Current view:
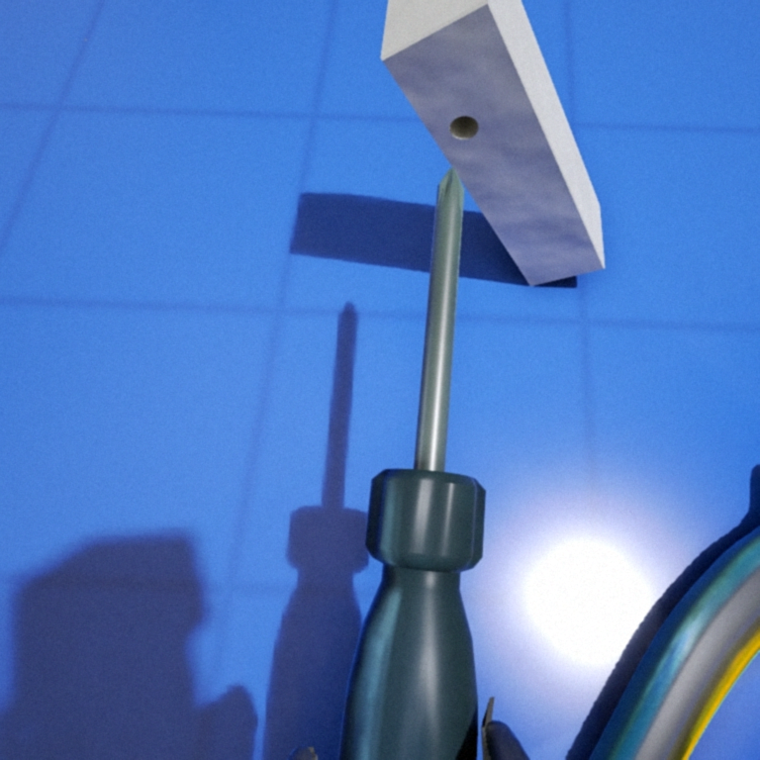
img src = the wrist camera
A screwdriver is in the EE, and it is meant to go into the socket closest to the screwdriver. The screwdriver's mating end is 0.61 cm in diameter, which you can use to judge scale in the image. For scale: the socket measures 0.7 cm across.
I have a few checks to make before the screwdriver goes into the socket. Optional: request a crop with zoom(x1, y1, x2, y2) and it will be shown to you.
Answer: zoom(320, 60, 590, 330)
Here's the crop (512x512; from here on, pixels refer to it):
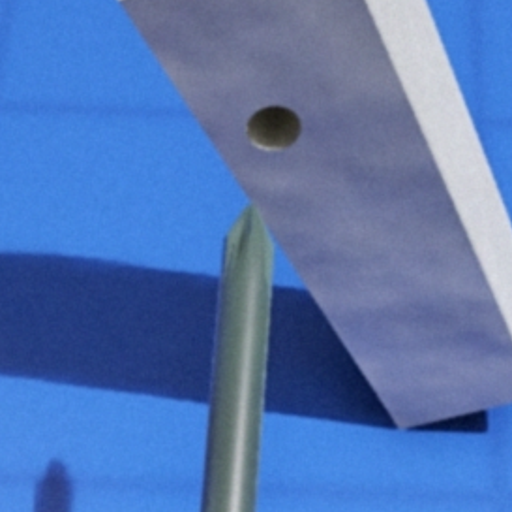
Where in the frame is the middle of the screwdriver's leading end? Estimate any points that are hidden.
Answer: [251, 207]
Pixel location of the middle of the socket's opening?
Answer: [273, 128]
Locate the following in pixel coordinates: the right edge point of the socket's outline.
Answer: [301, 128]
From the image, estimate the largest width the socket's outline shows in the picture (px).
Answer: 55 px
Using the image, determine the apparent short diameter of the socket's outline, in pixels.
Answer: 44 px
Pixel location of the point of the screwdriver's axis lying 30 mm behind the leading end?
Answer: [234, 438]
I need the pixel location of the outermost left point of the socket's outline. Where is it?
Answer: [246, 129]
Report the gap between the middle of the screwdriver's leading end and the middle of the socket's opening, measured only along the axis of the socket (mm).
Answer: 15.9 mm
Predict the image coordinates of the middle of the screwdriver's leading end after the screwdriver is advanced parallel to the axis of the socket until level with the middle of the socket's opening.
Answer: [256, 110]
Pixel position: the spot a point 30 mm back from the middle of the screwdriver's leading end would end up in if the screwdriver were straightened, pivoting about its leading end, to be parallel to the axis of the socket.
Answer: [240, 419]
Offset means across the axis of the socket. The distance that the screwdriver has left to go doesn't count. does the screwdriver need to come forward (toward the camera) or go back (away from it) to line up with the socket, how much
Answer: back, 2.8 mm
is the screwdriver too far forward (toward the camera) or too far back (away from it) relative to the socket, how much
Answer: too far forward, 2.8 mm
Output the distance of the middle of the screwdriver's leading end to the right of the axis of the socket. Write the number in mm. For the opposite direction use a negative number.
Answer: -2.3
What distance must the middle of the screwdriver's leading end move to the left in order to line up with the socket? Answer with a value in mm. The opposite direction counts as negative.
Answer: -2.3
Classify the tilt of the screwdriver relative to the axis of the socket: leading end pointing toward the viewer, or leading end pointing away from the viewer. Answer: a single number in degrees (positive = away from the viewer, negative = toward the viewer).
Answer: -8
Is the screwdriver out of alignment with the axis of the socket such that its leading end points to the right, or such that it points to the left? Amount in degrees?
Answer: right, 1°
